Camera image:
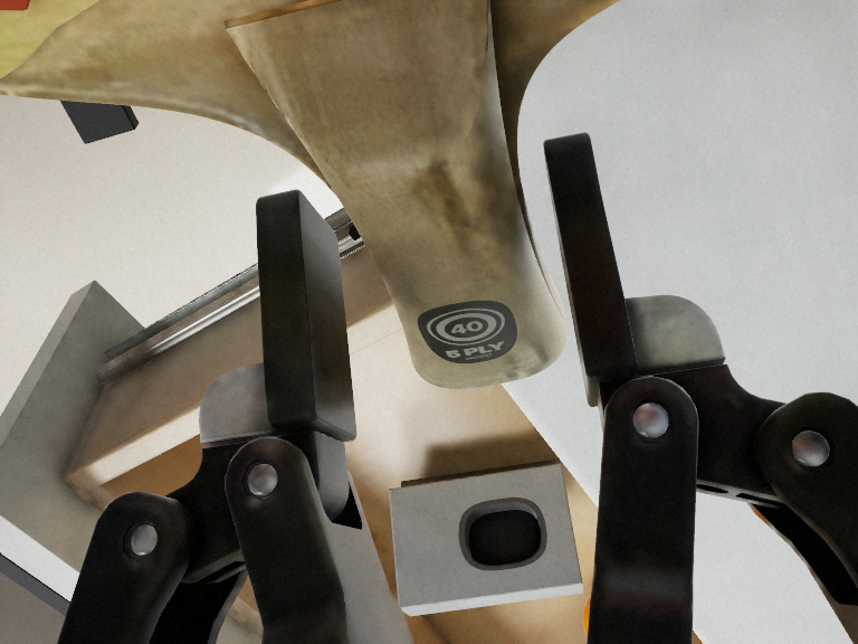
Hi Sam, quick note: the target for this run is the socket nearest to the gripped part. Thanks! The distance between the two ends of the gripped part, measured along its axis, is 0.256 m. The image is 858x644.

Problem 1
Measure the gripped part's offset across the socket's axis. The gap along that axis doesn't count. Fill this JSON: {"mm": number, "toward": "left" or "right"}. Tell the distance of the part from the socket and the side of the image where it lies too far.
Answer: {"mm": 23, "toward": "right"}
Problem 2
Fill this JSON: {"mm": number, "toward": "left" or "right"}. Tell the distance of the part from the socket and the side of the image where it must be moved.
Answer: {"mm": 23, "toward": "left"}
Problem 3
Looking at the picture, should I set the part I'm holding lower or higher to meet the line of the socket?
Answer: higher
